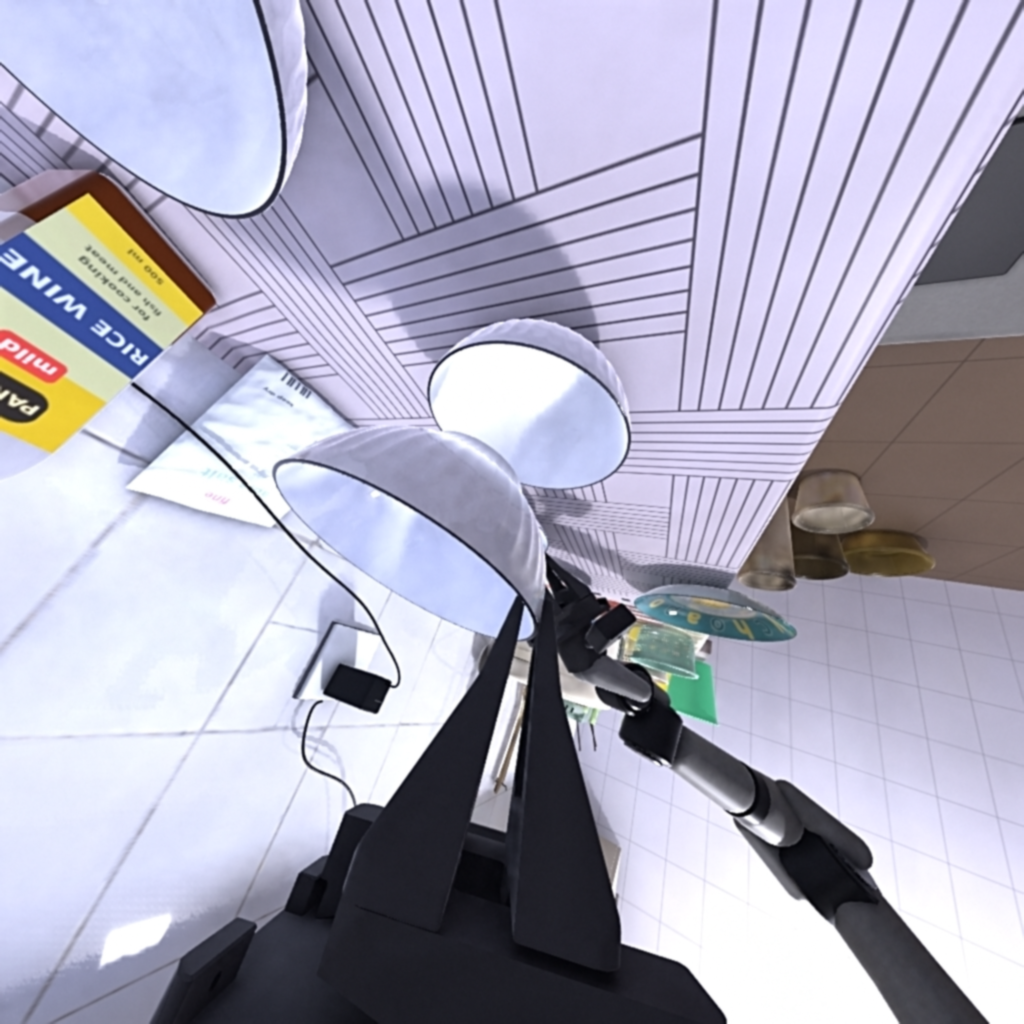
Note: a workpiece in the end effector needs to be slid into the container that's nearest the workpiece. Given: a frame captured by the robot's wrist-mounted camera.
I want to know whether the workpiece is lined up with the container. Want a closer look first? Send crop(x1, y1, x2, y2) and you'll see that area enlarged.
crop(130, 150, 680, 700)
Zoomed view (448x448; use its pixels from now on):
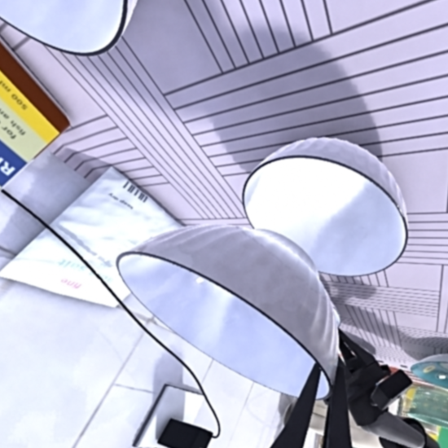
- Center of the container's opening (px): [320, 231]
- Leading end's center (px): [278, 265]
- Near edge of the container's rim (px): [350, 169]
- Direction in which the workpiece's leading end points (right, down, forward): [0.43, -0.74, 0.52]
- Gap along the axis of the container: 41 mm
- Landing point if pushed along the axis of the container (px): [300, 215]
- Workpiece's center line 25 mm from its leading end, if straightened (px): [263, 301]
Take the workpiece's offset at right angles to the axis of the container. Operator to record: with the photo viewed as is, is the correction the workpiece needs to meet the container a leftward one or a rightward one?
Rightward
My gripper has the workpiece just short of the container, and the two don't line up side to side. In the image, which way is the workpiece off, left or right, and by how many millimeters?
Left, 17 mm
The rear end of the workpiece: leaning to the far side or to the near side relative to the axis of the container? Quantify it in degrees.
7.4 degrees to the near side
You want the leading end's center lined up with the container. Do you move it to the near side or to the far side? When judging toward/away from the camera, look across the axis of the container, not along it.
Far side
